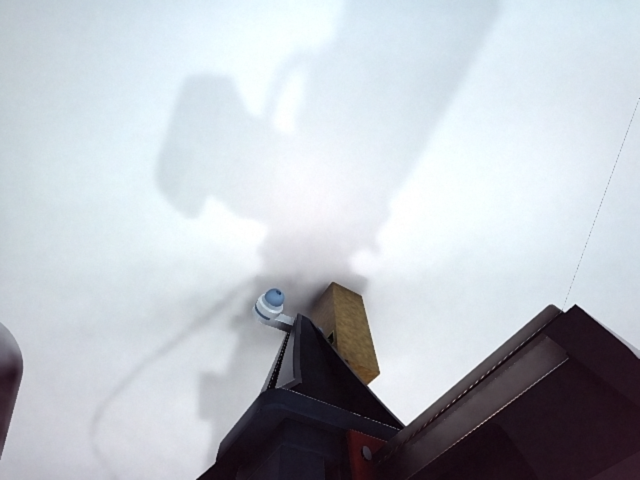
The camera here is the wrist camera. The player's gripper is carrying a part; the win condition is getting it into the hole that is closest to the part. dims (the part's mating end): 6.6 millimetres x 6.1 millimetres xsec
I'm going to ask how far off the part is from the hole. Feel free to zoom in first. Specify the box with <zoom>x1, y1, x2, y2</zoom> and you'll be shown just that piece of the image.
<zoom>260, 280, 360, 380</zoom>
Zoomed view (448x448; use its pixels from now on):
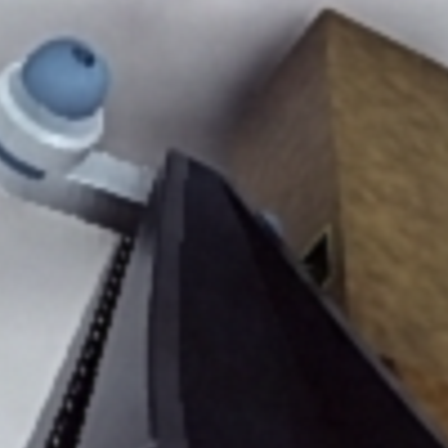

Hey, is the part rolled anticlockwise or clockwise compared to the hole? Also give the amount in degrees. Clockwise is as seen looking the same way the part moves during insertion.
Hard to tell from this view: probably between 1.0 degrees clockwise and 37.0 degrees anticlockwise. I'd look again from closer, or from another side.

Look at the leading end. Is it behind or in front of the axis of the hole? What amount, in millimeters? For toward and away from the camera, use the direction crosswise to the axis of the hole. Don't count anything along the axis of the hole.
1.9 mm in front

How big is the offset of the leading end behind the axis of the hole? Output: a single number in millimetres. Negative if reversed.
-1.9

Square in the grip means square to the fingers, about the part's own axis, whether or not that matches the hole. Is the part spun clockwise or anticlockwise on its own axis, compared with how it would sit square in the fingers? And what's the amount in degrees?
Can't tell exactly from this view: probably between 28.0 degrees clockwise and 11.0 degrees anticlockwise. I'd look again from closer, or from another side.

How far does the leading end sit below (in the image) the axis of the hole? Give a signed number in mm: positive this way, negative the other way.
0.2

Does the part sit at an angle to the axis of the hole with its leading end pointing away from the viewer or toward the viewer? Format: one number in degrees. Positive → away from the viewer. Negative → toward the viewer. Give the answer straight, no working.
3.3

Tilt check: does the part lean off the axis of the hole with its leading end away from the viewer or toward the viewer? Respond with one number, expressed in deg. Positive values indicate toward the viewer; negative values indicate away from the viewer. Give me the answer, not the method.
-3.3
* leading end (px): (269, 252)
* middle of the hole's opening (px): (314, 269)
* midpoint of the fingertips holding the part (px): (194, 199)
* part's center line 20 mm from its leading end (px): (133, 196)
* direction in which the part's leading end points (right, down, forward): [0.84, 0.46, 0.30]
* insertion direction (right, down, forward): [0.85, 0.46, 0.24]
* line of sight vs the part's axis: 63.3 degrees

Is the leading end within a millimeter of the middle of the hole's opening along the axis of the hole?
no
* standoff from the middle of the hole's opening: 7.6 mm
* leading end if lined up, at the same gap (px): (265, 248)
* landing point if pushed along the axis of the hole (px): (320, 273)
